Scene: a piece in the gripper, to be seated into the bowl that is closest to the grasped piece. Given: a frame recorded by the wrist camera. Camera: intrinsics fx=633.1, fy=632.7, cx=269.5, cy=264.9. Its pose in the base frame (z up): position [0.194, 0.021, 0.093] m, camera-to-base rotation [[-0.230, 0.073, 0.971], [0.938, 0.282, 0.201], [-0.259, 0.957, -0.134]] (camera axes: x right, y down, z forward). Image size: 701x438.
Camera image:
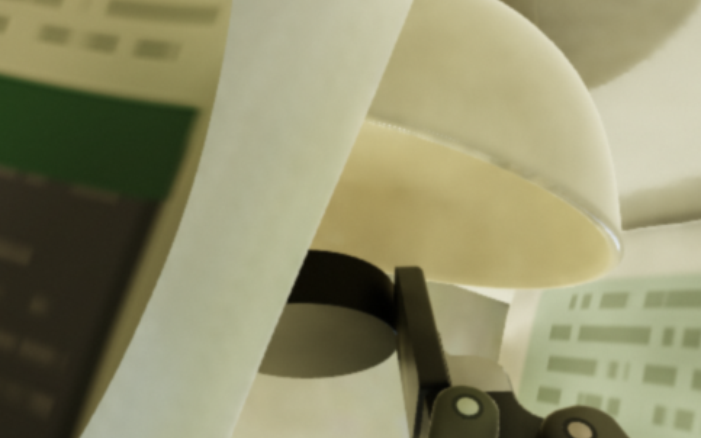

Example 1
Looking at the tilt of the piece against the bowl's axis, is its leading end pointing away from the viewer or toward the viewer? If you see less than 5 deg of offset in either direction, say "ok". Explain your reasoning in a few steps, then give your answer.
If it were straight, the piece would be seen about 84° from end-on
It's seen about 62° from end-on
Its rear end leans 84 - 62 = 22° toward the viewer, so its leading end points away from the viewer
Final answer: away

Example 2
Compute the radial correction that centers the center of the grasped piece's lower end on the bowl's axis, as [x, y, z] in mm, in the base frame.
[-7.7, -1.3, 0.0]

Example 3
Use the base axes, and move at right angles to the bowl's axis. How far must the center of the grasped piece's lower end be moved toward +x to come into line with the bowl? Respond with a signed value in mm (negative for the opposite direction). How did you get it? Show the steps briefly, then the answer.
Move to the right ≈ 0.8 mm, along [-0.27, 0.96, 0.00]
Move away from the viewer ≈ -7.8 mm, along [0.96, 0.27, 0.00]
x: 0.8 × -0.27 + -7.8 × 0.96 = -7.7 mm
Final answer: -7.7

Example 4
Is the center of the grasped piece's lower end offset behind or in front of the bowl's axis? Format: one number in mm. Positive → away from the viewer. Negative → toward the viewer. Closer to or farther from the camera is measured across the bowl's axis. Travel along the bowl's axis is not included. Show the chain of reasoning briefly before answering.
Leading end at [304, 296], bowl at [329, 213]
Gap along the axis ≈ 22.3 mm
Pushed straight in, it lands at [324, 219]
Its miss has a component of 6.6 px away from the viewer
Scale that way ≈ 0.84 px/mm
Offset = 6.6 / 0.84 = 7.9 mm
Final answer: 7.9

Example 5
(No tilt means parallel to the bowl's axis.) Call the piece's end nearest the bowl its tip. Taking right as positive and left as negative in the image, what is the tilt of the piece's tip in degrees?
-13°

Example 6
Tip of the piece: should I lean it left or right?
Right.
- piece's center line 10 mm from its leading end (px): [304, 329]
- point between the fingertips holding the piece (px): [303, 291]
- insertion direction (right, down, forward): [0.26, -0.96, 0.13]
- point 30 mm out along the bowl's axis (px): [300, 322]
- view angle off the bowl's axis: 76 deg
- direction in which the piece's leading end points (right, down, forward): [0.03, -0.86, 0.51]
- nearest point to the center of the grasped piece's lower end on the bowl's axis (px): [308, 294]
